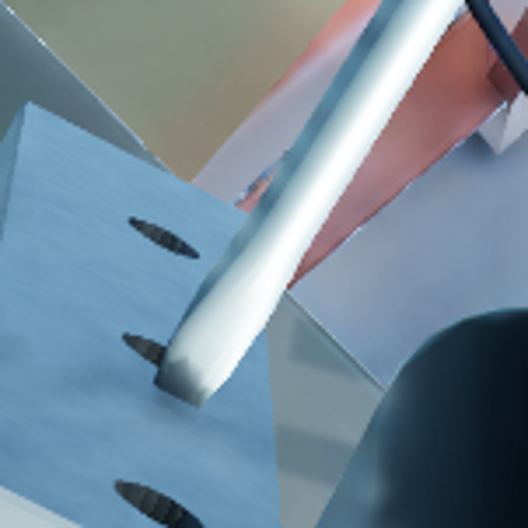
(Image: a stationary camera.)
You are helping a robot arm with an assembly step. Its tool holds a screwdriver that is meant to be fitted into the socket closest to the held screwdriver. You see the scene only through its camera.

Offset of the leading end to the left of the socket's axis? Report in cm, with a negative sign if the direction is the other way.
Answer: -0.20

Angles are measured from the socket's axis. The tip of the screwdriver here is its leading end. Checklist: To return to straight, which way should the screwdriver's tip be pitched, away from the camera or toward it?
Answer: The tip should be pitched 9° toward the camera.

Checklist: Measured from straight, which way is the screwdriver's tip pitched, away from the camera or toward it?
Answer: The tip is pitched 9° away from the camera.

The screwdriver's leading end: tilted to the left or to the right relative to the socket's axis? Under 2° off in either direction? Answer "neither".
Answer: left

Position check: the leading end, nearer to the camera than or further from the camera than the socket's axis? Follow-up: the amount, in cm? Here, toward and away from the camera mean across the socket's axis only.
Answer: 0.93 cm nearer

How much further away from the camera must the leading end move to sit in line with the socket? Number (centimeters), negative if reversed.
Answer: +0.93

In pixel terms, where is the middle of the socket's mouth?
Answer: (162, 356)

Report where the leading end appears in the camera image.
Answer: (175, 395)

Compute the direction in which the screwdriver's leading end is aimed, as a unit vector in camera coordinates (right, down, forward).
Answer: [-0.47, 0.78, 0.41]

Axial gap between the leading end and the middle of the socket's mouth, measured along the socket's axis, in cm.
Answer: 0.07 cm

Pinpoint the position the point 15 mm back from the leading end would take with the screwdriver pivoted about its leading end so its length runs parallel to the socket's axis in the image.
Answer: (287, 193)

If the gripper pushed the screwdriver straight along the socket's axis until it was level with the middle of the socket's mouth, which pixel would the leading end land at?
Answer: (170, 404)
